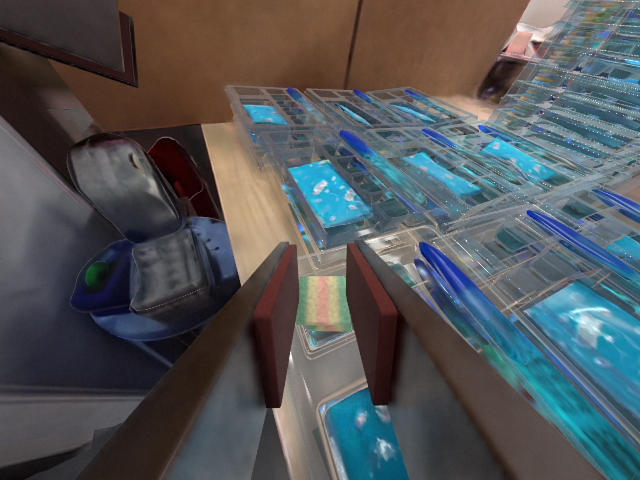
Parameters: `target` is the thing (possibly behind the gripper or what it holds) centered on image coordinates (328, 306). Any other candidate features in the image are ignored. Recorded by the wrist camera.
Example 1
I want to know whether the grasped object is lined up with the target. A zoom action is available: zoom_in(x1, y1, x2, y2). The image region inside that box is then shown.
zoom_in(260, 260, 370, 370)
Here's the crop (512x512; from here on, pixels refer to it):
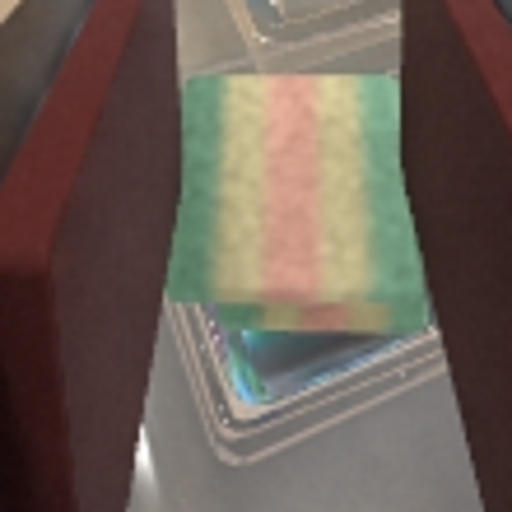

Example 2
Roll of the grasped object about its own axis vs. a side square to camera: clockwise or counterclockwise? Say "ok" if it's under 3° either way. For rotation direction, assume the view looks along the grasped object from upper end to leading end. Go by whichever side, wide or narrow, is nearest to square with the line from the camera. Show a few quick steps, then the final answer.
Across its leading end, its midline runs from (176, 187) to (407, 187)
Square to the camera, that would run from (176, 187) to (407, 187)
So it's rolled about 0°
Answer: ok

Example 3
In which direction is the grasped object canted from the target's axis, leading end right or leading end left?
Right

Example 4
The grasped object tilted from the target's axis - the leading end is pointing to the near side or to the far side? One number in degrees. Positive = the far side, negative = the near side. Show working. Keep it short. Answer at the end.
Leading end at (291, 187)
10 mm back along its center line: (291, 119)
If it were straight, that would be at (306, 138)
The difference has a component of 13.3 px to the far side
At about 11.24 px/mm, that's 13.3 / 11.24 = 1.2 mm
Its upper end leans asin(1.2 / 10) = 7° that way, so its leading end points to the near side
Answer: -7

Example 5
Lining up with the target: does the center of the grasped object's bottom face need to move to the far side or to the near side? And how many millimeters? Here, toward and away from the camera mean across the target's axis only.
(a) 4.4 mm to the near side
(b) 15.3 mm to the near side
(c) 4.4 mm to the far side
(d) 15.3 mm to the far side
c

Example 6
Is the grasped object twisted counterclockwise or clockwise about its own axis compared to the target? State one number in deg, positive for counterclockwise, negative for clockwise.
-1

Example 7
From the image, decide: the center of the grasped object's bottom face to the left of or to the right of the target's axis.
Left

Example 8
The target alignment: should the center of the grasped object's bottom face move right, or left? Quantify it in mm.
3.5 mm right
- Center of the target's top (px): (320, 214)
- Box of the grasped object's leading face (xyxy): [163, 90, 421, 307]
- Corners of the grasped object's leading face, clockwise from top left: (186, 90), (396, 90), (421, 307), (163, 306)
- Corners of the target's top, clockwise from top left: (223, 115), (408, 122), (431, 328), (216, 324)
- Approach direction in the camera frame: [-0.11, 0.64, 0.76]
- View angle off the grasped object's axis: 32°
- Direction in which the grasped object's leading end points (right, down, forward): [0.01, 0.76, 0.65]
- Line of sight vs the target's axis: 22°
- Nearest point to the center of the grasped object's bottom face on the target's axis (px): (342, 157)
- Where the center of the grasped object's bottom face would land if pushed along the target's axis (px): (275, 242)
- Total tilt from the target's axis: 12°
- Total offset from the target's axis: 5.6 mm
